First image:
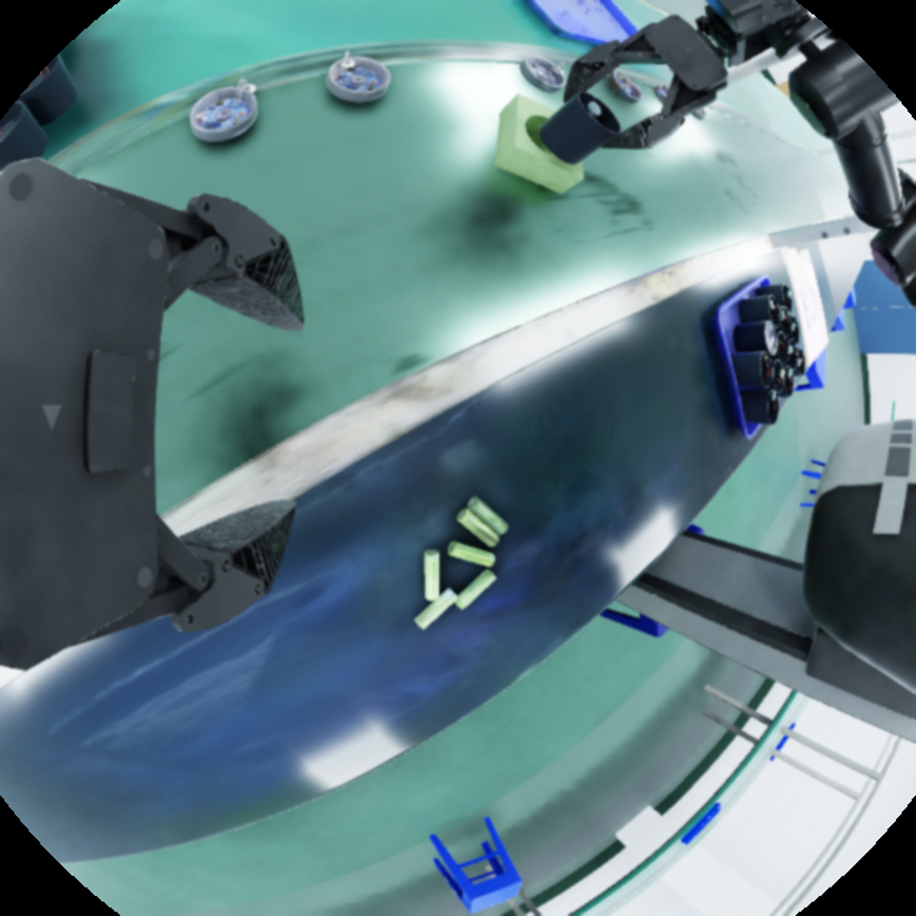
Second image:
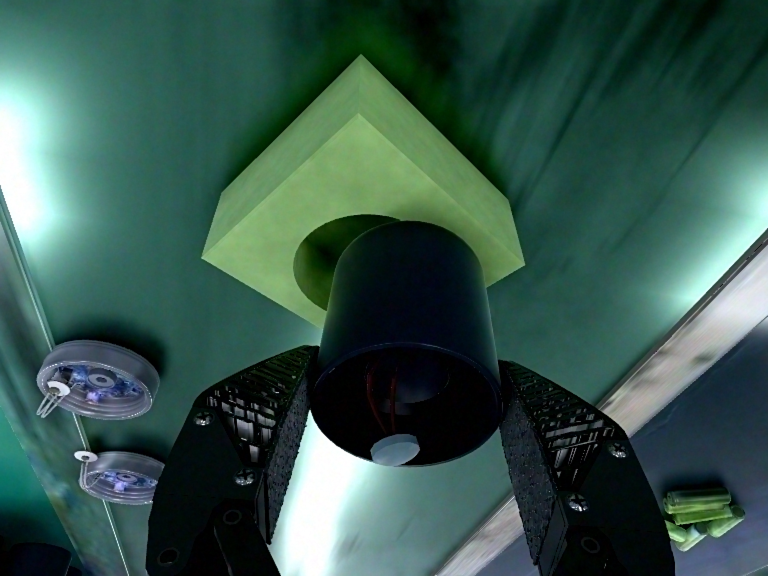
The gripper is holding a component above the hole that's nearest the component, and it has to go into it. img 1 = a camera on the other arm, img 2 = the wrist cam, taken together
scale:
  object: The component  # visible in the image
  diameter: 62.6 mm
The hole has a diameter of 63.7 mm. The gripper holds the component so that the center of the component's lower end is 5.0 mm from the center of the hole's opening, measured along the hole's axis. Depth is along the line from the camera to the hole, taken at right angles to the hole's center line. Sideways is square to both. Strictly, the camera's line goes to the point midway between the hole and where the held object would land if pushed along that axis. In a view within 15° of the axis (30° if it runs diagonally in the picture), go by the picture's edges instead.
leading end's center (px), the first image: (559, 144)
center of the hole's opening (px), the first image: (548, 135)
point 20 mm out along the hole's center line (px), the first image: (558, 127)
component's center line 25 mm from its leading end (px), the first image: (573, 133)
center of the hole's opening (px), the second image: (368, 272)
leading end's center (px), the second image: (408, 281)
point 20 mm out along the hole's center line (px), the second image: (367, 307)
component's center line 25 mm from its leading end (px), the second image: (407, 321)
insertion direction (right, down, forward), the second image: [-0.01, -0.73, 0.68]
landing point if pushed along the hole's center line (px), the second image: (408, 273)
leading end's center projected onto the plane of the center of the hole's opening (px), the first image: (557, 146)

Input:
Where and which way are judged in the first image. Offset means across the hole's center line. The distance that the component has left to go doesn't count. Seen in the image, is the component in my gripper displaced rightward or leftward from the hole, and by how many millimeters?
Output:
Rightward, 16.5 mm

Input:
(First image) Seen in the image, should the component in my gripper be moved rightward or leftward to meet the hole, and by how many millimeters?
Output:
Leftward, 16.5 mm

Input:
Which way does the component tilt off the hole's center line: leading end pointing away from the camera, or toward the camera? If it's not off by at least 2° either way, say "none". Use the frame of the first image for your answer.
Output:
toward

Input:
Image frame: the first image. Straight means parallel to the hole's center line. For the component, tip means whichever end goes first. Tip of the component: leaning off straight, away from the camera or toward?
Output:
Toward

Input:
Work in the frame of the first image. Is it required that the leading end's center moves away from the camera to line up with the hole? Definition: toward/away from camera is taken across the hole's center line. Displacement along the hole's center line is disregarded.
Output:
yes

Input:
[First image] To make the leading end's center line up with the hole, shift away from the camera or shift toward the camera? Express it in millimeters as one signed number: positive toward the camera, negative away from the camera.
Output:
-4.4

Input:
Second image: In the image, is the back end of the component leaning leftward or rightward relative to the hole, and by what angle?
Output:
Leftward, 3.0°

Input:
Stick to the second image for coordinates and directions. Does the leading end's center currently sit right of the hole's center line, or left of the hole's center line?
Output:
right

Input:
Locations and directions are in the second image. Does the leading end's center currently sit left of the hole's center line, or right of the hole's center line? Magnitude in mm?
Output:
right, 17.1 mm
